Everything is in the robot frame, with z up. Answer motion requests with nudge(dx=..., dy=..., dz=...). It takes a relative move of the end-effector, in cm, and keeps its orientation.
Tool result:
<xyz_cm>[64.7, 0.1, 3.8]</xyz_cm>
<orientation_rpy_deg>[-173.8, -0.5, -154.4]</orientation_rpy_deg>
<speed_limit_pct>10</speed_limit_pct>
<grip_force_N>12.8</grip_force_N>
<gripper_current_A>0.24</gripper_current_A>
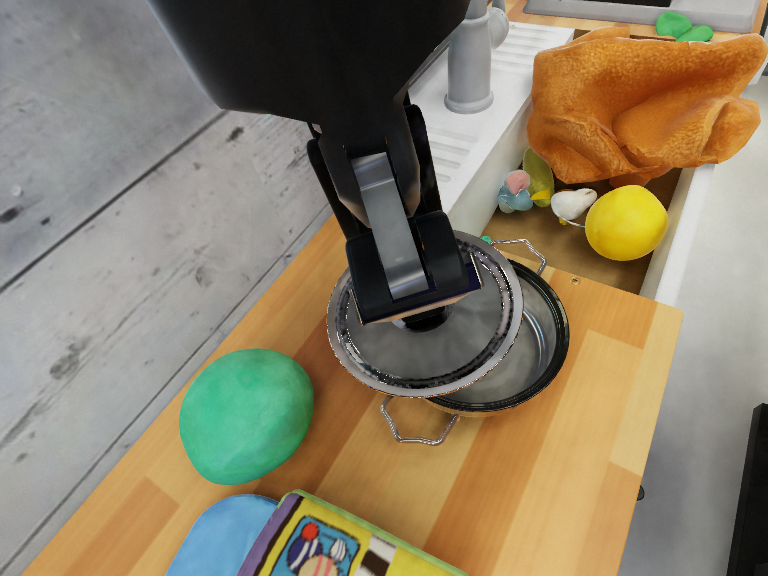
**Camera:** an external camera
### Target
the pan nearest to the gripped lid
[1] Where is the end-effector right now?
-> [64.7, 0.1, 3.8]
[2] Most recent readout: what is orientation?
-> [-173.8, -0.5, -154.4]
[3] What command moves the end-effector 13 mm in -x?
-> nudge(dx=-1.3, dy=0.0, dz=0.0)
